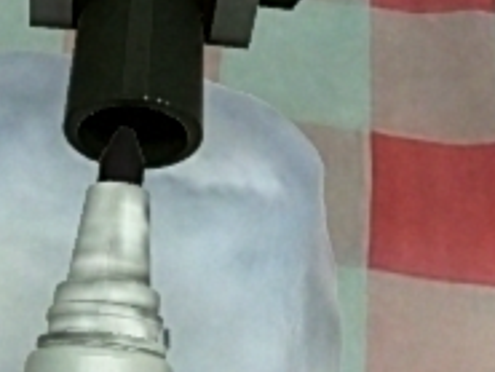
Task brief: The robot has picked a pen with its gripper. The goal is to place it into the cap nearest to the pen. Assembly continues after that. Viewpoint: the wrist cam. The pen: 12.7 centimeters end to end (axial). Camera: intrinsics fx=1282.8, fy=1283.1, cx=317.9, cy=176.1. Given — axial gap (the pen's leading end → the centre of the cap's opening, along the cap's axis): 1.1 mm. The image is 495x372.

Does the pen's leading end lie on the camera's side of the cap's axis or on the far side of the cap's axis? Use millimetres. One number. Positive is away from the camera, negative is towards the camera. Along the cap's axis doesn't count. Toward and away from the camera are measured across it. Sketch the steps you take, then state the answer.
Leading end at (126, 128), cap at (133, 136)
Gap along the axis ≈ 1.1 mm
Pushed straight in, it lands at (126, 119)
Its miss has a component of 15.9 px towards the camera
Scale that way ≈ 4.49 px/mm
Offset = 15.9 / 4.49 = 3.5 mm
Final answer: -3.5
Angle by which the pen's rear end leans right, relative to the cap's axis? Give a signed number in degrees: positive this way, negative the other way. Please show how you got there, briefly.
Leading end at (126, 128)
20 mm back along its center line: (107, 299)
If it were straight, that would be at (114, 288)
The difference has a component of 6.0 px left
At about 9.39 px/mm, that's 6.0 / 9.39 = 0.6 mm
Its rear end leans asin(0.6 / 20) = 2° that way, so its leading end points right
Final answer: -2
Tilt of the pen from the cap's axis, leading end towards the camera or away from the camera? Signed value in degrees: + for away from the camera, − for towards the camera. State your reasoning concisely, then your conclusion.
If it were straight, the pen would be seen about 59° from end-on
It's seen about 70° from end-on
Its rear end leans 70 - 59 = 11° away from the camera, so its leading end points towards the camera
Final answer: -11
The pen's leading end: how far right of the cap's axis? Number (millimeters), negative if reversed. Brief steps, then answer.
Leading end at (126, 128), cap at (133, 136)
Gap along the axis ≈ 1.1 mm
Pushed straight in, it lands at (126, 119)
Its miss has a component of 7.7 px left
Scale that way ≈ 8.73 px/mm
Offset = 7.7 / 8.73 = 0.9 mm
Final answer: -0.9
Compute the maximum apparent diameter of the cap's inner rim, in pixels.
110
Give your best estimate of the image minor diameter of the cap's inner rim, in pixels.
55
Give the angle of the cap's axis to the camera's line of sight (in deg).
59
